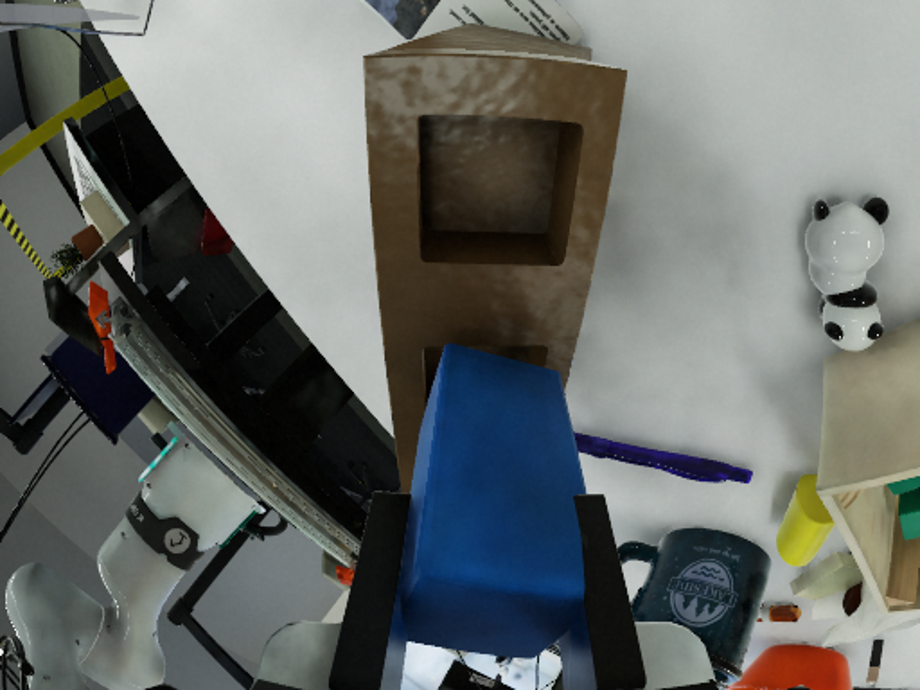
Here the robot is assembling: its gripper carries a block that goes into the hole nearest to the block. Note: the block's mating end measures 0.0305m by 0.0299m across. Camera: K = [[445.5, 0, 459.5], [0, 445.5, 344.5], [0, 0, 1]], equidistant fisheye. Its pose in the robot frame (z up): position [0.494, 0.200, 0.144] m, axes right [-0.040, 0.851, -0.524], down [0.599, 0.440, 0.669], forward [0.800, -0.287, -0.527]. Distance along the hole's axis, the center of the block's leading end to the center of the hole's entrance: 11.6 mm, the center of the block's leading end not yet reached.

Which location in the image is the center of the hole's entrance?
(482, 391)
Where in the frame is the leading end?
(486, 403)
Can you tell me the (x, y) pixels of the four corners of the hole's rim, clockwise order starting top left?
(421, 346), (549, 344), (532, 428), (425, 431)
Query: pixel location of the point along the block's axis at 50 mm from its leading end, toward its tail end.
(488, 577)
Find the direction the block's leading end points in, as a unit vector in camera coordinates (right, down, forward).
[0.04, -0.52, 0.85]
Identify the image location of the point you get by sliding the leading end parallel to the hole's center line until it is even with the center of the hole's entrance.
(482, 372)
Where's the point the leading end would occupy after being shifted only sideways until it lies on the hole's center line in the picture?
(486, 422)
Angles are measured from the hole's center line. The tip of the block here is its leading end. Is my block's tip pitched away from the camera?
Yes.
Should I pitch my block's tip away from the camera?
No.
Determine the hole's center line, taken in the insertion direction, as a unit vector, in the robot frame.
[0.24, -0.55, -0.80]
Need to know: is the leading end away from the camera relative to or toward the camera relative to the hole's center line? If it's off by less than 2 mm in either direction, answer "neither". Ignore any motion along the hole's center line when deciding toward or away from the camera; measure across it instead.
toward
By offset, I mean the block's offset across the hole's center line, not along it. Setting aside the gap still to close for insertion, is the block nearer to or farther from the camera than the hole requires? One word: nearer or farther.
nearer
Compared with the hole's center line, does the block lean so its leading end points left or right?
right
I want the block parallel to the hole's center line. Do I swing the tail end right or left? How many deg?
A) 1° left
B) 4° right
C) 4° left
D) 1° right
B
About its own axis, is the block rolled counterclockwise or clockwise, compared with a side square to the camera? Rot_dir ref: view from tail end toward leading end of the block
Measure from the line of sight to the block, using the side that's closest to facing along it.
clockwise
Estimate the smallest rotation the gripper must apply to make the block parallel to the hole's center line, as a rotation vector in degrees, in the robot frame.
[-5, 6, -5]
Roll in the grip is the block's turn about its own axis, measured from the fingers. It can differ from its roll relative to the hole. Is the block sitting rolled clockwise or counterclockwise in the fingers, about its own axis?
clockwise
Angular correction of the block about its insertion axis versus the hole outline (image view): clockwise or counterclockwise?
counterclockwise
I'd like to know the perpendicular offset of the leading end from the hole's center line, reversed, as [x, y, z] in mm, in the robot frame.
[7.3, 1.4, 1.2]
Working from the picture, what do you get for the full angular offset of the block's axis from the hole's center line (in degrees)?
9°
